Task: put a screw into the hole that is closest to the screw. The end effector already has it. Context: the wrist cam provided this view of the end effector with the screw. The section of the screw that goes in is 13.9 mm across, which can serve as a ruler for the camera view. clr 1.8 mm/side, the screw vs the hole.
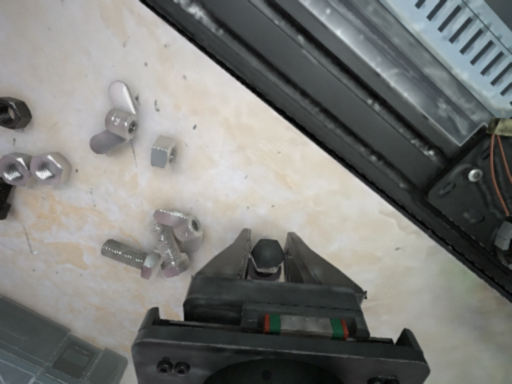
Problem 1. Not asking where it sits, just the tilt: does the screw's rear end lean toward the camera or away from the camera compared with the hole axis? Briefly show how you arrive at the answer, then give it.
Leading end at x=265, y=266
30 mm back along its center line: x=268, y=255
If it were straight, that would be at x=269, y=245
The difference has a component of 9.1 px toward the camera
At about 1.22 px/mm, that's 9.1 / 1.22 = 7.5 mm
Its rear end leans asin(7.5 / 30) = 14° that way, so its leading end points away from the camera
=> toward
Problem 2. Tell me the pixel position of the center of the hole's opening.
x=263, y=267
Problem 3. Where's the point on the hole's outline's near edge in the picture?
x=261, y=277
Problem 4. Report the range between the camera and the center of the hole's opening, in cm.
22.3 cm
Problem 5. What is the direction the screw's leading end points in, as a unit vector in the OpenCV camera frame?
[-0.02, 0.50, 0.87]
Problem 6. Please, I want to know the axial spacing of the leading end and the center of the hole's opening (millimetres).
1.9
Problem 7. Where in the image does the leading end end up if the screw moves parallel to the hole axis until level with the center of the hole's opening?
x=265, y=267
